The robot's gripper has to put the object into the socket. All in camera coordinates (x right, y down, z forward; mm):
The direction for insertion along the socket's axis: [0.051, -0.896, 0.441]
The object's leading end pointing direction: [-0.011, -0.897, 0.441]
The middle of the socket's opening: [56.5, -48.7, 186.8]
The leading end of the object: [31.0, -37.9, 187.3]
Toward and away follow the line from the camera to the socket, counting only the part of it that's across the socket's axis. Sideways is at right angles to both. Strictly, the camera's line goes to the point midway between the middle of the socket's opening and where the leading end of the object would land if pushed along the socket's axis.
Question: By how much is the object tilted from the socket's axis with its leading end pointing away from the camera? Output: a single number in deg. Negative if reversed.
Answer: -1

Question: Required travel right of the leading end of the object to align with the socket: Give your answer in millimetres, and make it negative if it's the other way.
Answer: +25.5

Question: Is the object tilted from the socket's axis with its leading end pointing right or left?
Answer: Left
